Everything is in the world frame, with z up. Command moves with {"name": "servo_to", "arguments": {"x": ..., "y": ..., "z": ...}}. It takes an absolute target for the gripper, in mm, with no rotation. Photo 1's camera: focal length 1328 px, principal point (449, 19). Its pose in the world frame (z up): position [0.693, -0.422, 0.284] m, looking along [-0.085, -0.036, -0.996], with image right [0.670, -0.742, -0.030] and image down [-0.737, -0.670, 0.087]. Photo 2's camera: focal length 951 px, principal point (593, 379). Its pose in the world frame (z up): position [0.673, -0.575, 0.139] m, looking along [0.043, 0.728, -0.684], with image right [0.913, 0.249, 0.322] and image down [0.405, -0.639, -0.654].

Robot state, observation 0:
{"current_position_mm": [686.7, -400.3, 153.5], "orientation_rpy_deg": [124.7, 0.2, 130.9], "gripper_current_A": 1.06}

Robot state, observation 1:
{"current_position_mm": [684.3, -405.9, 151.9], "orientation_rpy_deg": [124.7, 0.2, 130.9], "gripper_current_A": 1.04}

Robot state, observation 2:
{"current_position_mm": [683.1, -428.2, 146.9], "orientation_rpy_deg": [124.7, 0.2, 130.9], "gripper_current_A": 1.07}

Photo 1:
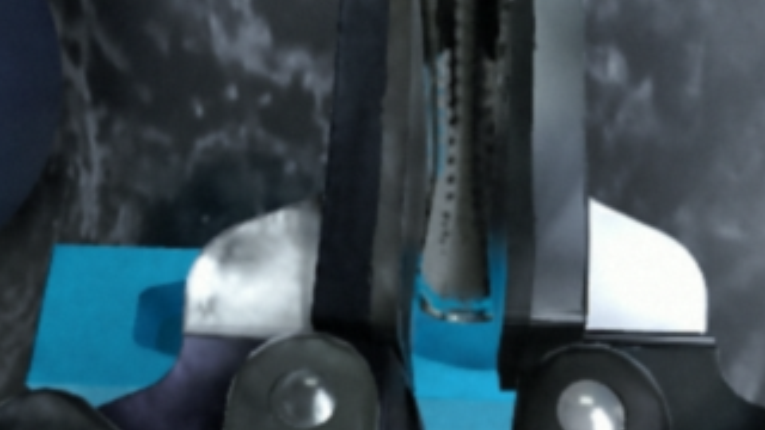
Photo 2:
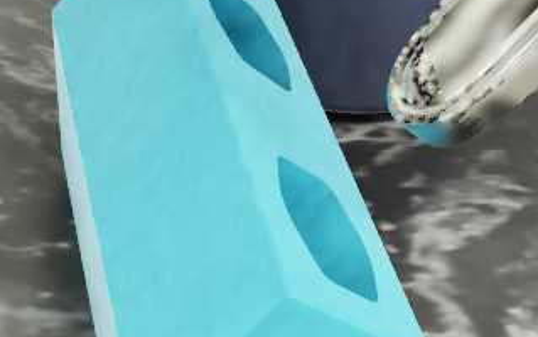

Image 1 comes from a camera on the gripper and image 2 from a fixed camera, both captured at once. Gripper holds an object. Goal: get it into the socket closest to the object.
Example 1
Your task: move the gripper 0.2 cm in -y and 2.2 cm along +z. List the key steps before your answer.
Now at [683.1, -428.2, 146.9]
Move by [0.0, -2.0, 22.0]
x: 683.1 + 0.0 = 683.1
y: -428.2 - 2.0 = -430.2
z: 146.9 + 22.0 = 168.9
Final answer: {"name": "servo_to", "arguments": {"x": 683.1, "y": -430.2, "z": 168.9}}
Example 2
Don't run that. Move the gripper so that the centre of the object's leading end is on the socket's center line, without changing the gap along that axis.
{"name": "servo_to", "arguments": {"x": 685.8, "y": -429.3, "z": 146.0}}
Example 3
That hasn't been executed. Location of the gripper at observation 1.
[684.3, -405.9, 151.9]
